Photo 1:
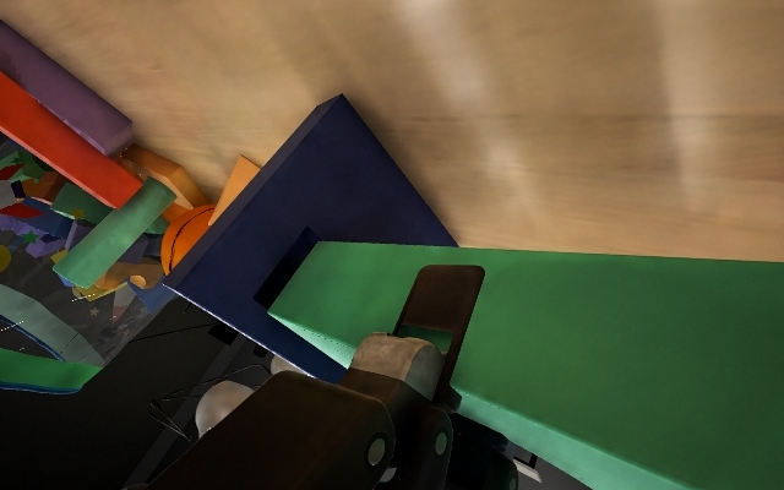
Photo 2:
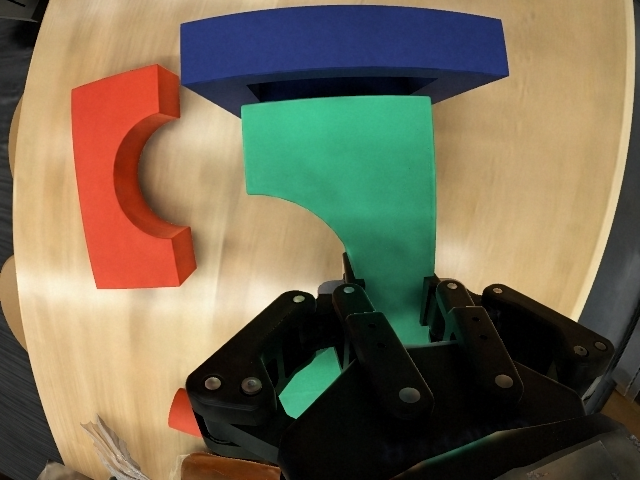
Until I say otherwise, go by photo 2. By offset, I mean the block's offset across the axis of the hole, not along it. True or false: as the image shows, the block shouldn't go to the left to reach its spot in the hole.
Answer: True
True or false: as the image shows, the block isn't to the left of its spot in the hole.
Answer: False
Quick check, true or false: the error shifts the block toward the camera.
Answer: True
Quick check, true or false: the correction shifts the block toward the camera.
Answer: False
